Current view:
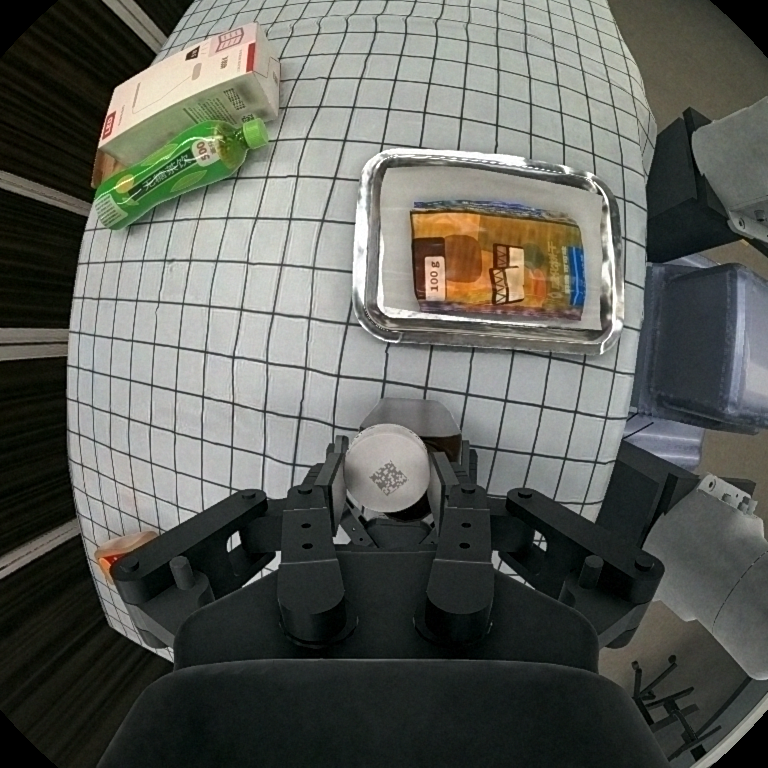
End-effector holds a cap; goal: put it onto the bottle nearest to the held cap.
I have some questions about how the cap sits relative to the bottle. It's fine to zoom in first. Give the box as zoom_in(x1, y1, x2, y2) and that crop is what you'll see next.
zoom_in(250, 320, 500, 570)
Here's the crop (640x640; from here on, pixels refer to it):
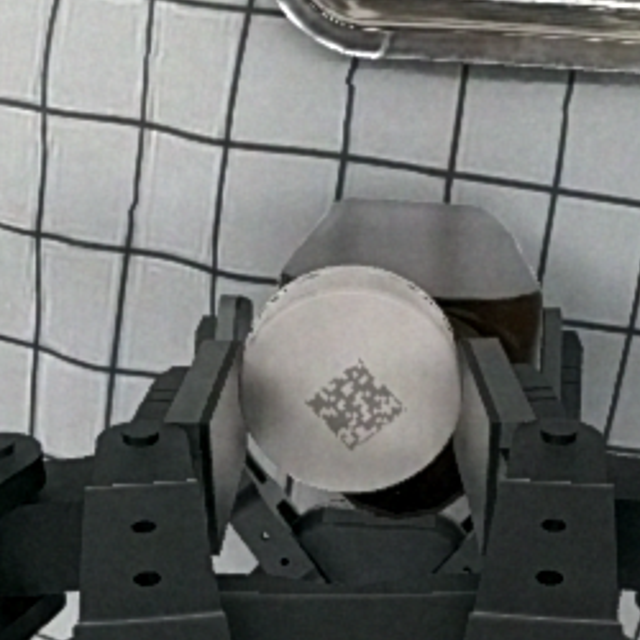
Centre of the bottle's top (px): (403, 445)
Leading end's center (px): (351, 369)
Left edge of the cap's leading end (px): (243, 359)
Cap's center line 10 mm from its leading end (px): (350, 389)
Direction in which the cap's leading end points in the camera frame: [0.02, -0.12, 0.99]
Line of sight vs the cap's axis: 20.2°
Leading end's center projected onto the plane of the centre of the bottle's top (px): (352, 359)
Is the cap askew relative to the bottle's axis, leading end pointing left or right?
Left
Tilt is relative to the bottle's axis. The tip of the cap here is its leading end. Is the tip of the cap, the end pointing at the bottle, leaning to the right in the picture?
No
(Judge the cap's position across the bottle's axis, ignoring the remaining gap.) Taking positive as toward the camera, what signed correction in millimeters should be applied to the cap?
-16.5 mm
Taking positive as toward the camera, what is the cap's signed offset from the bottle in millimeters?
+16.5 mm
